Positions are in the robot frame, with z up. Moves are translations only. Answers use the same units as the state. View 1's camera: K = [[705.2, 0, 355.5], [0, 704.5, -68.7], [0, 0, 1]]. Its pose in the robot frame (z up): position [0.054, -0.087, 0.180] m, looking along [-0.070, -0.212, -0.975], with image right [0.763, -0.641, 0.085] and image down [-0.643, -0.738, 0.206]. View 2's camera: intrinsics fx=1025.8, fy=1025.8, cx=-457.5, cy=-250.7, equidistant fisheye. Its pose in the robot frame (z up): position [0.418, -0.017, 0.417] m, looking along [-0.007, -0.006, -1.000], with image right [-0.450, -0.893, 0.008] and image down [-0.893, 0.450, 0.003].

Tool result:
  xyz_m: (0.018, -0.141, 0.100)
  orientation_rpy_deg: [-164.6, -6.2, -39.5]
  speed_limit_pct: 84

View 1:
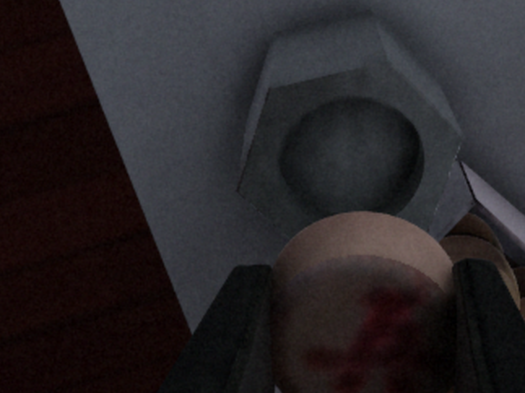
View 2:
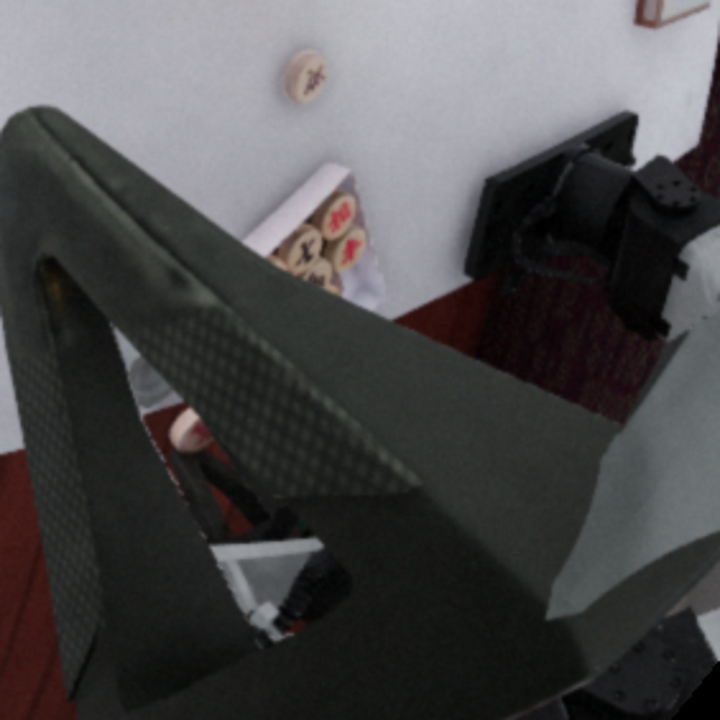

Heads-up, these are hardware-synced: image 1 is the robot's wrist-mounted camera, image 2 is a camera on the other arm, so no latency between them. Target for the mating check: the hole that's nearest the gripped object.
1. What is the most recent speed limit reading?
84%
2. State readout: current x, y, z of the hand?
(0.018, -0.141, 0.100)
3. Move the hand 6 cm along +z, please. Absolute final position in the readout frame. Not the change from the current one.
(0.018, -0.141, 0.160)
